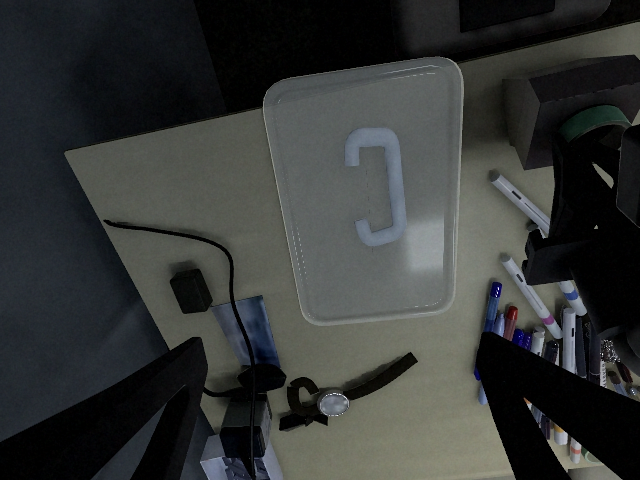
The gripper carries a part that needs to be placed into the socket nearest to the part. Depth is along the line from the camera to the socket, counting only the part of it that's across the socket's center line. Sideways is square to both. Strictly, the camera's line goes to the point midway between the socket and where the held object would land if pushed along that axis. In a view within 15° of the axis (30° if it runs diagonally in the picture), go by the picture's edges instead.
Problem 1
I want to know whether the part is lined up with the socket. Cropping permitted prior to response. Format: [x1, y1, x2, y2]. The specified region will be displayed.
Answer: [490, 30, 640, 180]
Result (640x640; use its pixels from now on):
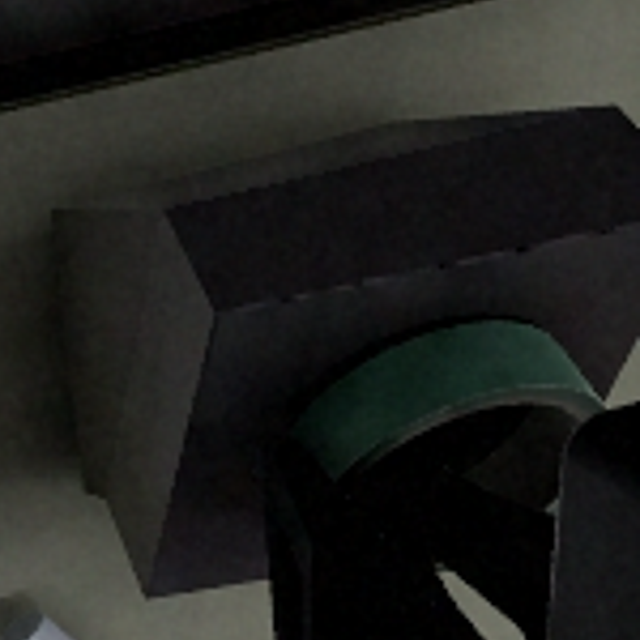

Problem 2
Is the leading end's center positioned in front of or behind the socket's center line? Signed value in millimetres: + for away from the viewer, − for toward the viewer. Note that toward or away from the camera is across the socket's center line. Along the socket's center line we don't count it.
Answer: -2.1

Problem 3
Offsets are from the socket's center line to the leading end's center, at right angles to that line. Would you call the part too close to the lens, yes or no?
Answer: Yes

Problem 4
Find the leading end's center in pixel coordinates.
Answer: [413, 426]

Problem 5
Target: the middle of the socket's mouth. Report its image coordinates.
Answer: [401, 426]

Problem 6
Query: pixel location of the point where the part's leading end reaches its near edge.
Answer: [373, 356]

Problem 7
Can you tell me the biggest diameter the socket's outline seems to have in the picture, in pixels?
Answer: 333

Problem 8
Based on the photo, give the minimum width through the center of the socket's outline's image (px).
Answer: 168

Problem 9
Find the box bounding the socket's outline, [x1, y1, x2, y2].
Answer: [254, 314, 561, 523]

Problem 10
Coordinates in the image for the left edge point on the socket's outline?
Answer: [261, 498]

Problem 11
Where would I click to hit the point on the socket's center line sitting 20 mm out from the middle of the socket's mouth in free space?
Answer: [445, 502]

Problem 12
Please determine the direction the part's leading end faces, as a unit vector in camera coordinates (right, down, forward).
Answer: [0.02, -0.83, 0.55]

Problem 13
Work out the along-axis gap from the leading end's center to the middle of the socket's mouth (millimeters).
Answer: 3.2

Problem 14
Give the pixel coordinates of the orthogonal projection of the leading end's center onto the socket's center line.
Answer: [408, 438]

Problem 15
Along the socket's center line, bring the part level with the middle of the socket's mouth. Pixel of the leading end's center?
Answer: [407, 415]

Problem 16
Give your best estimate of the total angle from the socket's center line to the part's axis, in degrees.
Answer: 1
